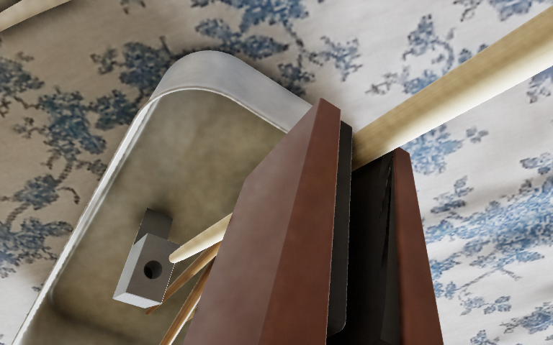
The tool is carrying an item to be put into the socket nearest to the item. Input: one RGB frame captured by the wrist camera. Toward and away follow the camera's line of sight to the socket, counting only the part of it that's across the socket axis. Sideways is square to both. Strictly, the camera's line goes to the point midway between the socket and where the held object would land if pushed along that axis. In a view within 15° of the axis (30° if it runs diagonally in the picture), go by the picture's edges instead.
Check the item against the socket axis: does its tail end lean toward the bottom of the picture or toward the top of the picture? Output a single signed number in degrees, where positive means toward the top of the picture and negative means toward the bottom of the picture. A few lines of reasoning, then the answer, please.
Leading end at (173, 258)
50 mm back along its center line: (217, 232)
If it were straight, that would be at (220, 232)
The difference has a component of 1.5 px toward the top of the picture
At about 3.3 px/mm, that's 1.5 / 3.3 = 0.5 mm
Its tail end leans asin(0.5 / 50) = 1° that way, so its leading end points toward the bottom of the picture
=> 1
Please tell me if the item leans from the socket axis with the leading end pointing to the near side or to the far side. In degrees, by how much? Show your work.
If it were straight, the item would be seen about 18° from end-on
It's seen about 17° from end-on
Its tail end leans 18 - 17 = 1° to the near side, so its leading end points to the far side
=> far side, 1°
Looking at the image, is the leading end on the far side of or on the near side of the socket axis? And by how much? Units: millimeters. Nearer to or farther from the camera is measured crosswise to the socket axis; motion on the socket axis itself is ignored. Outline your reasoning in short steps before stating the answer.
Leading end at (173, 258), socket at (153, 269)
Gap along the axis ≈ 20.7 mm
Pushed straight in, it lands at (159, 266)
Its miss has a component of 7.4 px to the far side
Scale that way ≈ 2.33 px/mm
Offset = 7.4 / 2.33 = 3.2 mm
=> far side, 3.2 mm
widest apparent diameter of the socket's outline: 19 px
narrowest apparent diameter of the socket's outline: 18 px
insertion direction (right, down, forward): [-0.49, 0.32, 0.81]
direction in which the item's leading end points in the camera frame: [-0.47, 0.33, 0.82]
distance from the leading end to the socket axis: 3.2 mm
